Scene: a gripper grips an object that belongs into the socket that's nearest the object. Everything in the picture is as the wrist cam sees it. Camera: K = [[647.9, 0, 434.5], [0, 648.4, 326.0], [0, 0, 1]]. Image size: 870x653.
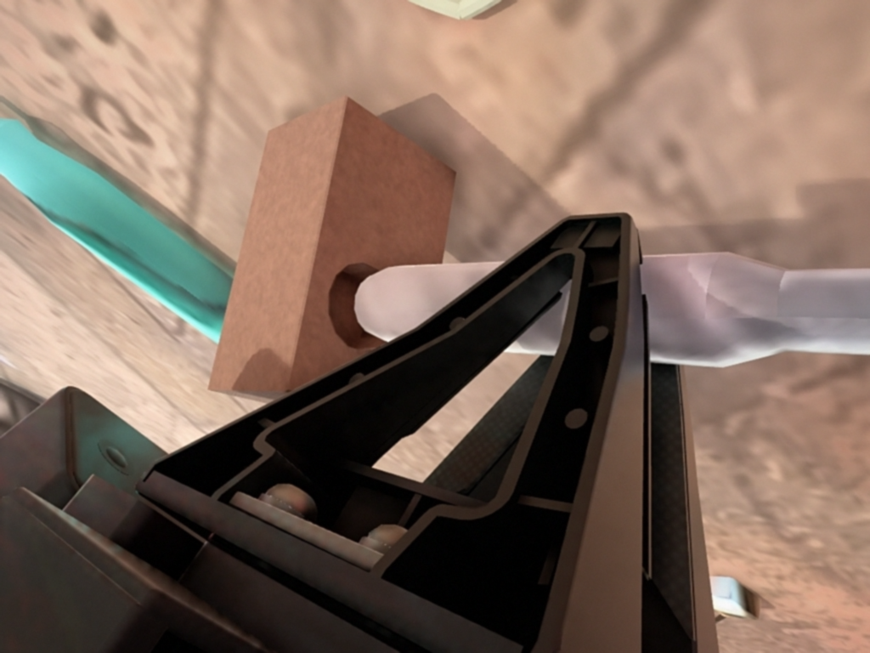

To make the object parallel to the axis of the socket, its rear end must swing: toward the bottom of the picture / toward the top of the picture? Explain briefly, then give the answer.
Leading end at [376, 304]
50 mm back along its center line: [562, 307]
If it were straight, that would be at [560, 283]
The difference has a component of 24.1 px toward the bottom of the picture
At about 5.42 px/mm, that's 24.1 / 5.42 = 4.4 mm
Its rear end leans asin(4.4 / 50) = 5° that way, so its leading end points toward the top of the picture
Answer: Up

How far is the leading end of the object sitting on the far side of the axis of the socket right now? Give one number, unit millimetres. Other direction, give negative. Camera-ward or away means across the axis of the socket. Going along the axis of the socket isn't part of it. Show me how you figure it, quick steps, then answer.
Leading end at [376, 304], socket at [363, 306]
Gap along the axis ≈ 5.4 mm
Pushed straight in, it lands at [361, 306]
Its miss has a component of 1.6 px to the near side
Scale that way ≈ 3.11 px/mm
Offset = 1.6 / 3.11 = 0.5 mm
Answer: -0.5

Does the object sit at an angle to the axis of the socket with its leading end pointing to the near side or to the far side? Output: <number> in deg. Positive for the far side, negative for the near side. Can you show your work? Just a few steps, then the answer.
If it were straight, the object would be seen about 43° from end-on
It's seen about 43° from end-on
Its rear end leans 43 - 43 = 0°
Answer: 0

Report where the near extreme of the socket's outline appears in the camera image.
[328, 310]

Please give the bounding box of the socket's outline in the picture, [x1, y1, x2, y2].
[328, 262, 394, 351]

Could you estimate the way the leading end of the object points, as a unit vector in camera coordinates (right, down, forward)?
[-0.75, -0.03, 0.66]
